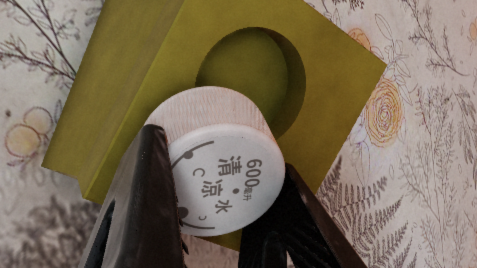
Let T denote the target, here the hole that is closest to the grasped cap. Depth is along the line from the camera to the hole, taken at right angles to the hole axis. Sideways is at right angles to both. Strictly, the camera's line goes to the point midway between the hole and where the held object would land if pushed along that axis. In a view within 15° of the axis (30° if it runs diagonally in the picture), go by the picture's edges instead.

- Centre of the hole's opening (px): (253, 90)
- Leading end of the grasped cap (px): (204, 144)
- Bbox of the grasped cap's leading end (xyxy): [138, 85, 265, 194]
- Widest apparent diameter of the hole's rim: 125 px
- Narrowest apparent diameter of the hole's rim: 109 px
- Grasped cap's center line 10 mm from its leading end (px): (213, 171)
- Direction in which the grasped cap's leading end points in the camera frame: [-0.24, -0.55, 0.80]
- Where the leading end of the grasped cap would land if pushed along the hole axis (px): (195, 137)
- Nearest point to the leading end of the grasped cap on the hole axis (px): (264, 95)
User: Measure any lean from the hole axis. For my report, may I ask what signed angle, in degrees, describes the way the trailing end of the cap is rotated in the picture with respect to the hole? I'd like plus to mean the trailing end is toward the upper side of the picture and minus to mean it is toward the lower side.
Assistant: -18.2°
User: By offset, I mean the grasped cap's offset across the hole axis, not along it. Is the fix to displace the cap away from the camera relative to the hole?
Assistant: Yes
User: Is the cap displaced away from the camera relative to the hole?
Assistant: No
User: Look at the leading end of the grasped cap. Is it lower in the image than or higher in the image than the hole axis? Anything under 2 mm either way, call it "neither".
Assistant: Lower
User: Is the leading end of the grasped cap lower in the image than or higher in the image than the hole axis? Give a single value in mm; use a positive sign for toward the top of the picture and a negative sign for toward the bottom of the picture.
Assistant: -16.5
